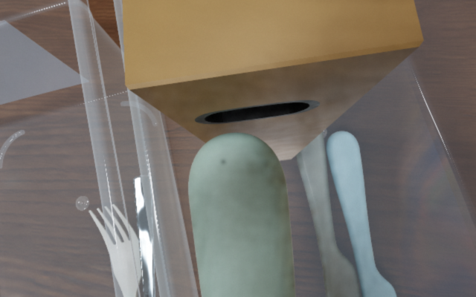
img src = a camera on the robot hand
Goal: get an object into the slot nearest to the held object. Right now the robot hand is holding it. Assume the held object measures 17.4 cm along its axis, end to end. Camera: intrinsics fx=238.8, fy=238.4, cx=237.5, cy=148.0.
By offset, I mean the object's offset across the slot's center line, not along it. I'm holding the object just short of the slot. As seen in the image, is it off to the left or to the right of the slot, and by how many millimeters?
To the left, 6.4 mm
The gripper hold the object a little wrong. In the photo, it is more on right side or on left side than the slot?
Left side
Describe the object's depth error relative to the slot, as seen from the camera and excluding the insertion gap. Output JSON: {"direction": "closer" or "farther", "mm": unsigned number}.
{"direction": "farther", "mm": 3.9}
